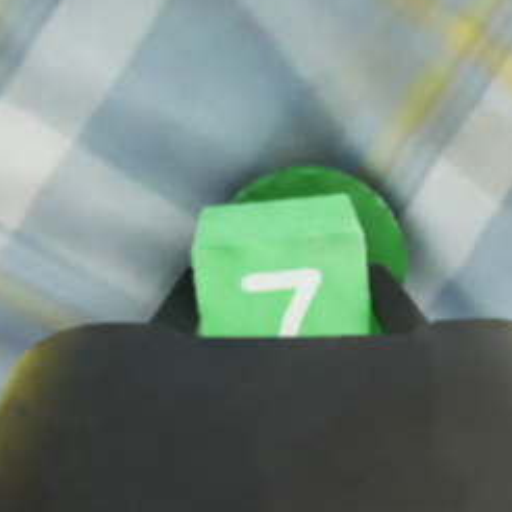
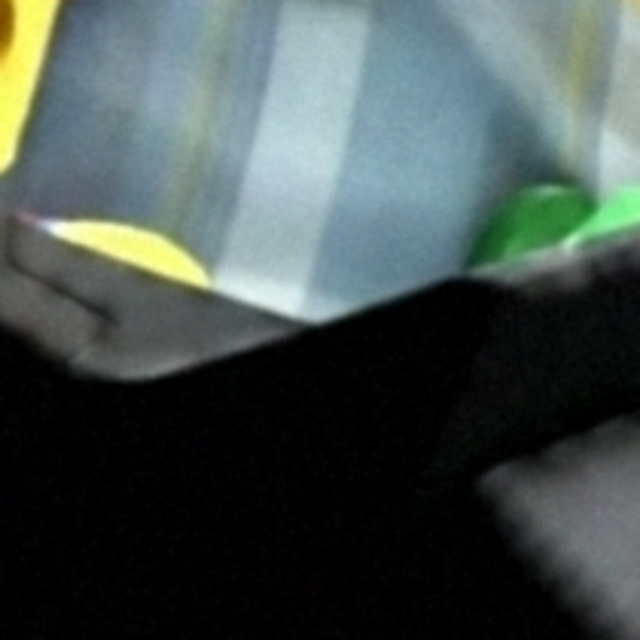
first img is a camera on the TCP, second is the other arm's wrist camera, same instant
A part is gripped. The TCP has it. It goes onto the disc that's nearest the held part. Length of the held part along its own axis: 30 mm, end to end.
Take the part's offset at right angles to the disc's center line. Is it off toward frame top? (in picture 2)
Yes
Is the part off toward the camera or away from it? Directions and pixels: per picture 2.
toward
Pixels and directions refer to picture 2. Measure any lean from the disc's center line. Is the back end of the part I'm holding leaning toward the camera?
Yes.
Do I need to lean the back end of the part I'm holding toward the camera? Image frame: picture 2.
No.
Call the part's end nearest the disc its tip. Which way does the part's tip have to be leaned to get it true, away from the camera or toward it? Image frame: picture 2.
Toward
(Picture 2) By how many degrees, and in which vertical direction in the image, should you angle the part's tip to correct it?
4° up
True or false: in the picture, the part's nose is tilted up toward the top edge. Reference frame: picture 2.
False
